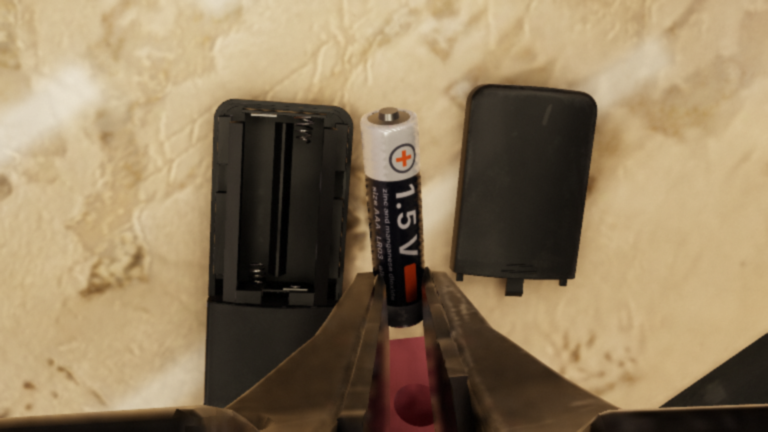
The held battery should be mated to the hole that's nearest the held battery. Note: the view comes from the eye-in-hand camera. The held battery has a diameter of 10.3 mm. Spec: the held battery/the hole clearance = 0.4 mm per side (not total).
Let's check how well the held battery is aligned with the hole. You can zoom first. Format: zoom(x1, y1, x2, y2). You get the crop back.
zoom(240, 82, 590, 432)
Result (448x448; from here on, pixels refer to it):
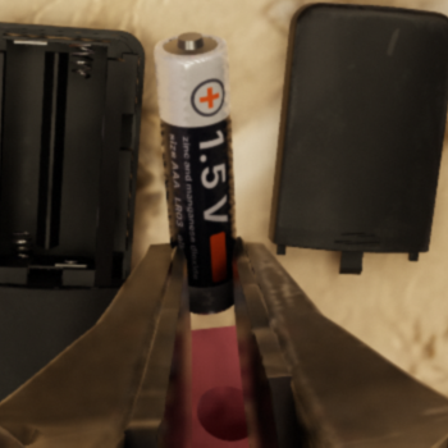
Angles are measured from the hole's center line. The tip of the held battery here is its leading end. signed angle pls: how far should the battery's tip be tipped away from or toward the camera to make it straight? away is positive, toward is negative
+10.9°
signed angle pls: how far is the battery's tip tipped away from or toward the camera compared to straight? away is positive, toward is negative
-10.9°
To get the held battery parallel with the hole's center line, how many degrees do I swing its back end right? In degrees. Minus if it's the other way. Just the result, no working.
14.4
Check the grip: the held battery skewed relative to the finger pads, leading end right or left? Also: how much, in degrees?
0.0 degrees
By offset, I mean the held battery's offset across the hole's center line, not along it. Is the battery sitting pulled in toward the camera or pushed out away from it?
Pushed out away from the camera, 3.6 mm.
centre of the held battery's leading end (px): [207, 296]
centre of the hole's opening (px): [227, 412]
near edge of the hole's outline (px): [221, 439]
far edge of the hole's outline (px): [234, 387]
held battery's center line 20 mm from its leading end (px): [200, 188]
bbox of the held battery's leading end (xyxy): [175, 277, 239, 316]
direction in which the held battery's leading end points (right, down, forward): [0.06, 0.87, 0.48]
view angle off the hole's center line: 34.3 degrees
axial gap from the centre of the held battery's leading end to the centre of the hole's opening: 2.41 cm
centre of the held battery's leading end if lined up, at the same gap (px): [253, 327]
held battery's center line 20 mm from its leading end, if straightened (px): [228, 209]
